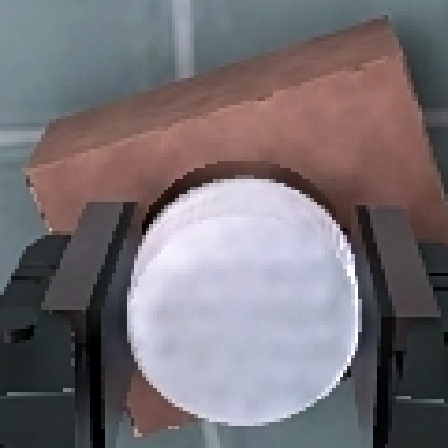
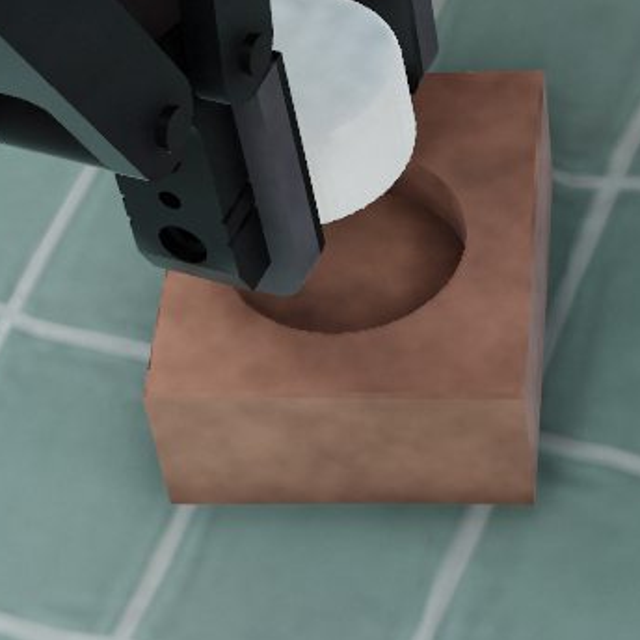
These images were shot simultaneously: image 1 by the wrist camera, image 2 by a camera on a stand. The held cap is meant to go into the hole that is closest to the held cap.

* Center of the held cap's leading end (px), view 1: [244, 281]
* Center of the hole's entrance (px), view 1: [243, 260]
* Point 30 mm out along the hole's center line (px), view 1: [240, 360]
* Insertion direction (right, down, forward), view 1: [0.00, -0.37, 0.93]
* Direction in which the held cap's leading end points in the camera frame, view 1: [0.00, -0.34, 0.94]
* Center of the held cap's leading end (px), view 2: [299, 144]
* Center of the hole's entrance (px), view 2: [343, 239]
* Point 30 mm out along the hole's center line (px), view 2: [317, 77]
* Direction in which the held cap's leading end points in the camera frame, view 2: [0.16, 0.67, 0.72]
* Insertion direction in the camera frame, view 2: [0.13, 0.66, 0.74]
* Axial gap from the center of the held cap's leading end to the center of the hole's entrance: 0.0164 m
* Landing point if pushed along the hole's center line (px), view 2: [314, 229]
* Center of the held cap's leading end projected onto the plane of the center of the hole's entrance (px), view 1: [245, 233]
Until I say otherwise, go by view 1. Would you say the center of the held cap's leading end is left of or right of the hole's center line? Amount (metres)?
Right, 0.0003 m
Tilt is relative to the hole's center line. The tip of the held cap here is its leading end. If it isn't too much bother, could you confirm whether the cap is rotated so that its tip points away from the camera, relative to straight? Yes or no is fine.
Yes
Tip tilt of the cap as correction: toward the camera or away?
As correction, the tip should be tilted 2° toward the camera.
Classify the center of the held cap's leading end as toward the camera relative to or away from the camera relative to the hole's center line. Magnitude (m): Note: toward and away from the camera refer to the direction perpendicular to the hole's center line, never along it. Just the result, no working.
Toward, 0.0045 m
